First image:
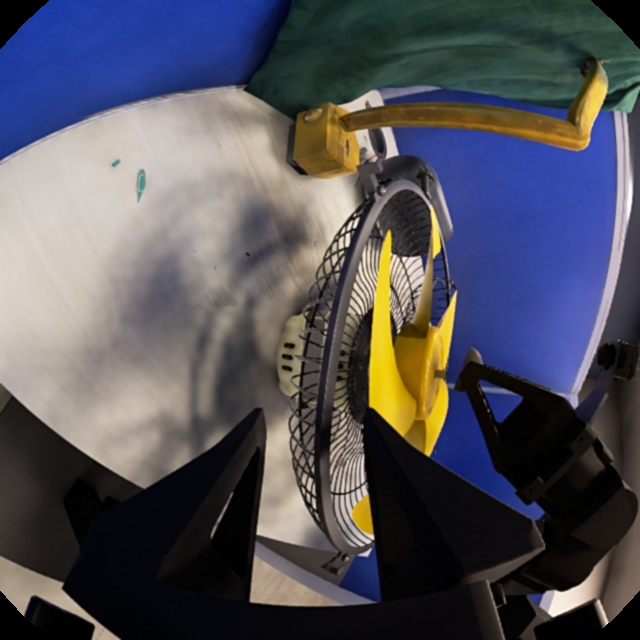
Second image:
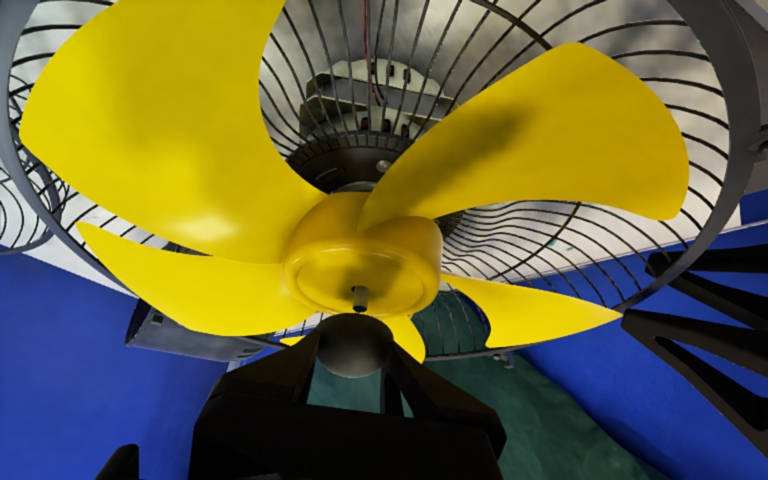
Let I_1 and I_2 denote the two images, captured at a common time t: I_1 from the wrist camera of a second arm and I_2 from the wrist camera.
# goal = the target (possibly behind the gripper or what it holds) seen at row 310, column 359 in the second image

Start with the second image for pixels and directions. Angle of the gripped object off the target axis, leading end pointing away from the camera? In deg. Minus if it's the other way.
+16
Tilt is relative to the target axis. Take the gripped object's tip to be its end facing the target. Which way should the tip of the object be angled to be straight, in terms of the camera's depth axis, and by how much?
Toward the camera, 16°
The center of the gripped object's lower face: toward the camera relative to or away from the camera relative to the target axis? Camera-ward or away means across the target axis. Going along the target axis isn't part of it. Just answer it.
Away
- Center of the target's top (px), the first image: (447, 375)
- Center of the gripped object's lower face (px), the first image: (462, 369)
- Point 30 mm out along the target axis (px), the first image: (483, 379)
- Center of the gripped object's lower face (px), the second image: (353, 338)
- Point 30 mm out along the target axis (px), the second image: (353, 376)
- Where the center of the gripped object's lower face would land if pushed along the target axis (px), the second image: (356, 314)
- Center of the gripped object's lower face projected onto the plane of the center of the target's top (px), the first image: (448, 367)
